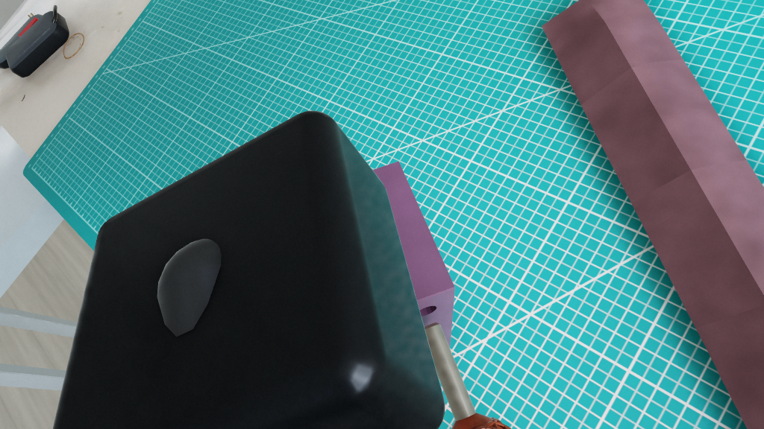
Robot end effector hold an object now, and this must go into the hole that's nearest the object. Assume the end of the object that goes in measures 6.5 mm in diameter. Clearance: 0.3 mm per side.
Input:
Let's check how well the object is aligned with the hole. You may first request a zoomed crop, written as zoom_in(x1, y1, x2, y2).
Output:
zoom_in(360, 259, 530, 429)
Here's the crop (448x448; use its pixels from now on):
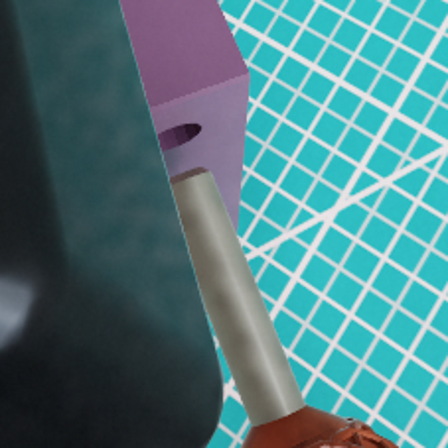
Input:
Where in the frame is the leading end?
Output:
(182,174)
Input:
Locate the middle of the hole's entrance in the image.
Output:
(173,137)
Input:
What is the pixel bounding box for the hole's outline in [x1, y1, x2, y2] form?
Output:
[144, 123, 201, 152]
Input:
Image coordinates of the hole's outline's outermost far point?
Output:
(176,146)
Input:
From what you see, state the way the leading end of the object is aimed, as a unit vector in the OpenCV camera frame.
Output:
[-0.35, -0.89, 0.30]
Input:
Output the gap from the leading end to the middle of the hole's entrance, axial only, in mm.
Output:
3.5 mm
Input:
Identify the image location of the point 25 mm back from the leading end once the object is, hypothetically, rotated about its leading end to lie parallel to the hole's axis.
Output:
(265,382)
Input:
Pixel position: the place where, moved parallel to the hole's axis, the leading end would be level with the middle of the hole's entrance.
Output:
(171,147)
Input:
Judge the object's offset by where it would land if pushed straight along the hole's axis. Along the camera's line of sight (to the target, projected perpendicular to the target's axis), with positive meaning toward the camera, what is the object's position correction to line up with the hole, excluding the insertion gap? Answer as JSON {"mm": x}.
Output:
{"mm": 3.2}
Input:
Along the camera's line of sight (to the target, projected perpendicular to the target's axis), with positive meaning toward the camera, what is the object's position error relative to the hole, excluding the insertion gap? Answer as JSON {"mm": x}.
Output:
{"mm": -3.2}
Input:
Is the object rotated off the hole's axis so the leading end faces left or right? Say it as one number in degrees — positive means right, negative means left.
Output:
0
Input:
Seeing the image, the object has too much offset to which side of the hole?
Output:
The left
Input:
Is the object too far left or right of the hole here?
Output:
left
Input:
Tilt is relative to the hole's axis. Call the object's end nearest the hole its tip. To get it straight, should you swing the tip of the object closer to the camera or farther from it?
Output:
farther
